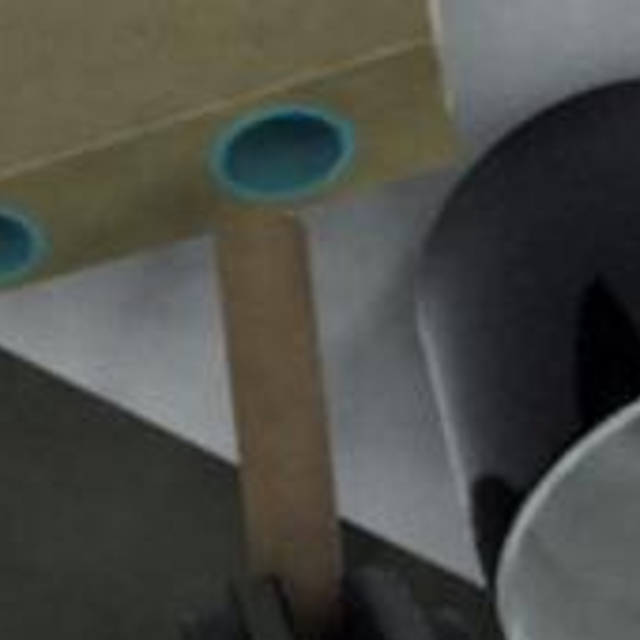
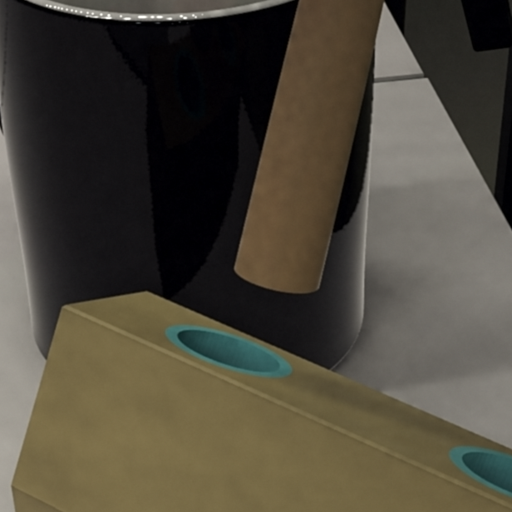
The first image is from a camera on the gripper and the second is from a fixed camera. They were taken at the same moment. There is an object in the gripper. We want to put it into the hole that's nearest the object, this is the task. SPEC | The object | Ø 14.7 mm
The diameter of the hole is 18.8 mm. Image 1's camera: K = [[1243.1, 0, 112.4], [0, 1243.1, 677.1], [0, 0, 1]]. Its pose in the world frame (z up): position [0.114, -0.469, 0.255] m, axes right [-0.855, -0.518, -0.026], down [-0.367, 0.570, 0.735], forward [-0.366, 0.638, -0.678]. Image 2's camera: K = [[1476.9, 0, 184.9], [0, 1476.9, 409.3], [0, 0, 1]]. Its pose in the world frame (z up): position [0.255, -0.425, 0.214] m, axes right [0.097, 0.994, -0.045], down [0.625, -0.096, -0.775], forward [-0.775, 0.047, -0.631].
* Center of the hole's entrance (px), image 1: (282,155)
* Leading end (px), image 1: (261,245)
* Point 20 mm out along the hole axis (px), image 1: (293,266)
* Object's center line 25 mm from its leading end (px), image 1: (276,378)
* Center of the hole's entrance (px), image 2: (228,350)
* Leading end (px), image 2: (276,276)
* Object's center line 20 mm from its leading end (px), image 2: (303,163)
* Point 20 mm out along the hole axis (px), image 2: (264,242)
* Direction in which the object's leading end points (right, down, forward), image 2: [-0.20, 0.90, 0.39]
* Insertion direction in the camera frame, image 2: [-0.29, 0.91, 0.30]
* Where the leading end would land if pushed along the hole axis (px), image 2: (248,361)
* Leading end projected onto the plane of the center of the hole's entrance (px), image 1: (253,159)

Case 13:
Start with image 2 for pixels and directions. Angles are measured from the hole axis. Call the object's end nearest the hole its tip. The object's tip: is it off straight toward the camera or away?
Away, by 6°.

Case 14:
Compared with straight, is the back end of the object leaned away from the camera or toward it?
Toward the camera

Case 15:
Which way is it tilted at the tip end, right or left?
right

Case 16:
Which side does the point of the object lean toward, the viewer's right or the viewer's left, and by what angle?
The viewer's right, 5°

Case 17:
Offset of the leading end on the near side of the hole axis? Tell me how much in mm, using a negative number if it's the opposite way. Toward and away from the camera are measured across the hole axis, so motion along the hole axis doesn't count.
2.5

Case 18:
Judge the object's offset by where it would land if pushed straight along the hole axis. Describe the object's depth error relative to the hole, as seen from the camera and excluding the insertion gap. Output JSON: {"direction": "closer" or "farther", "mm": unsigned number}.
{"direction": "closer", "mm": 2.5}

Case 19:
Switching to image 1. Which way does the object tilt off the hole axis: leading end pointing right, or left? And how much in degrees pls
1 deg left

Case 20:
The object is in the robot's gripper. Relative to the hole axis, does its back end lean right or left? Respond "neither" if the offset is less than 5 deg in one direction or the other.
neither

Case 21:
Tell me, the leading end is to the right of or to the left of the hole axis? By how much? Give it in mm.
4.6 mm left

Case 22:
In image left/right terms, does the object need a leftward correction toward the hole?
No
